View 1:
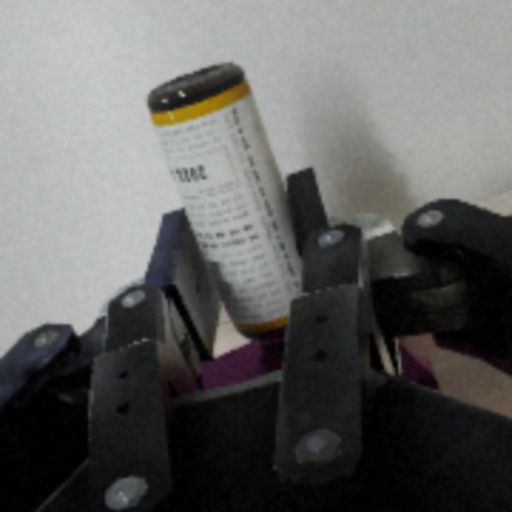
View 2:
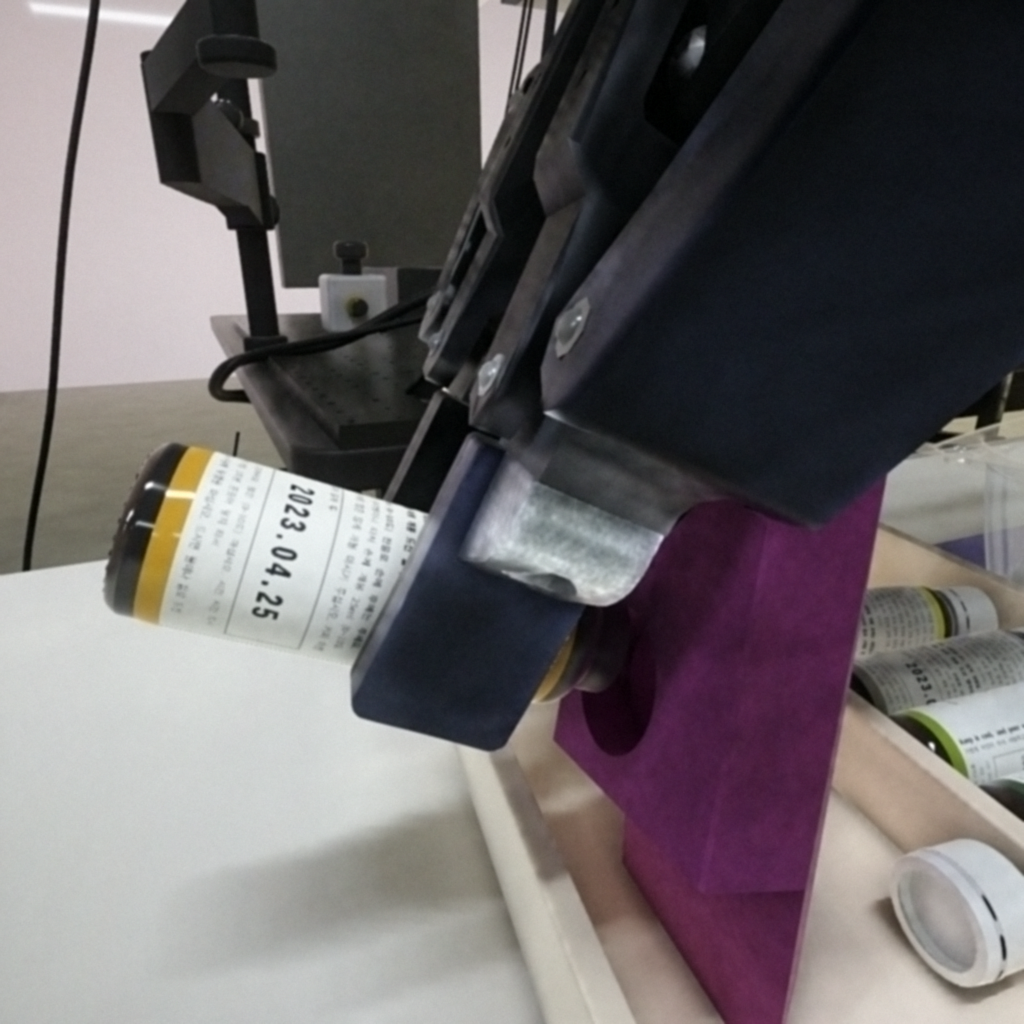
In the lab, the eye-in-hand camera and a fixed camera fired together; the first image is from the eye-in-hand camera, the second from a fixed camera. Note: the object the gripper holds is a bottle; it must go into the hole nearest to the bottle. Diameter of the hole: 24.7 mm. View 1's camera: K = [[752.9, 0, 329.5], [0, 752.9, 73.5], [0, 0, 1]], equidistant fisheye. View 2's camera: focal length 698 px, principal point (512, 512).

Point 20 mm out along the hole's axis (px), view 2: (504, 670)
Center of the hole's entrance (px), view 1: (303, 345)
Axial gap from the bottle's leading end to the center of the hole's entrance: 5.3 mm
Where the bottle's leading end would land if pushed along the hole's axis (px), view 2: (631, 644)
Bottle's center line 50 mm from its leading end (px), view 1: (220, 159)
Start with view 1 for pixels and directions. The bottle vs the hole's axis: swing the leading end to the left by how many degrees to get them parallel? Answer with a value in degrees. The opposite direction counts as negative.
-2
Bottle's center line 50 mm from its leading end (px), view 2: (288, 562)
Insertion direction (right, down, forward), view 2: [0.93, 0.15, 0.34]
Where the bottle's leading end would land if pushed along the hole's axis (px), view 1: (298, 358)
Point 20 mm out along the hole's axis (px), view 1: (274, 278)
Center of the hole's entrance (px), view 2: (615, 678)
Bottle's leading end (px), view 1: (290, 340)
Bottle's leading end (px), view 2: (603, 642)
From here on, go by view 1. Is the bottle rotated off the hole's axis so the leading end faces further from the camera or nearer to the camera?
Further
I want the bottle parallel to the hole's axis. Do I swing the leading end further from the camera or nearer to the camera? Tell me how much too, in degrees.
Nearer, 7 deg
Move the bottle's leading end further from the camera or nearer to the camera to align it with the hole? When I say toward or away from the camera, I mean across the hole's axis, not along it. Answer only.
Further
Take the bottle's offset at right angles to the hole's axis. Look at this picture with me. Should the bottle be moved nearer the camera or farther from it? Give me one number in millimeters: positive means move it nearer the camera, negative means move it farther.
-6.9 mm
